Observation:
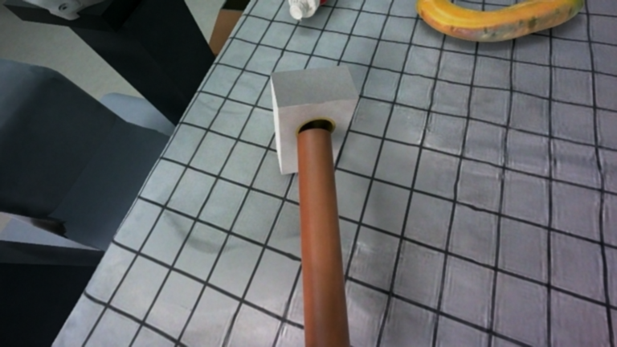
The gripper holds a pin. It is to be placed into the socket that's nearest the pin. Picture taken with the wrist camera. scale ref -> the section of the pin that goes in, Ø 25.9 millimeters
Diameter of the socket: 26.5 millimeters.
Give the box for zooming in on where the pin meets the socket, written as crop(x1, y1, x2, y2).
crop(220, 80, 410, 270)
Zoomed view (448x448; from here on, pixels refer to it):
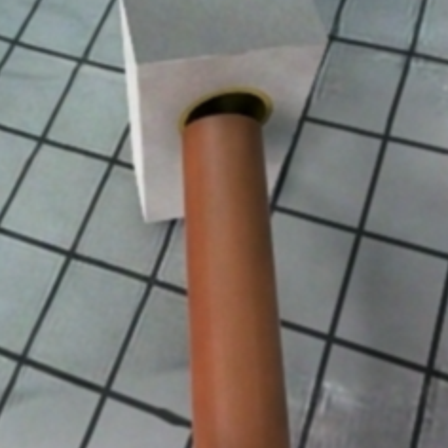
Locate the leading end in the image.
[221, 131]
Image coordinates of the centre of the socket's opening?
[225, 118]
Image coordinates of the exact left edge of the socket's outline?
[185, 130]
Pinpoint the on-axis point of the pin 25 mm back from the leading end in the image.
[226, 205]
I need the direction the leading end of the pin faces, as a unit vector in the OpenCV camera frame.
[-0.05, -0.95, 0.32]
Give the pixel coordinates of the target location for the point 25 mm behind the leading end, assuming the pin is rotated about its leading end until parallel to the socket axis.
[240, 200]
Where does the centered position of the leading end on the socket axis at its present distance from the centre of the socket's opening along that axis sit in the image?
[228, 127]
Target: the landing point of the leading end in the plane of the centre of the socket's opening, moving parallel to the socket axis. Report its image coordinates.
[219, 123]
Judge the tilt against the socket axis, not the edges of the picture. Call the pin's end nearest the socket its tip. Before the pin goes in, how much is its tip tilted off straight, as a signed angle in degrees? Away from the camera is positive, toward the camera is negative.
-4°
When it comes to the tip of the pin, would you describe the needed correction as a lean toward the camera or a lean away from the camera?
Away
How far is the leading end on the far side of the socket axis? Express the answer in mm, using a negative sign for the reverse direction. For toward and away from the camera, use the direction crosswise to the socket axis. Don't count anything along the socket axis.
1.6
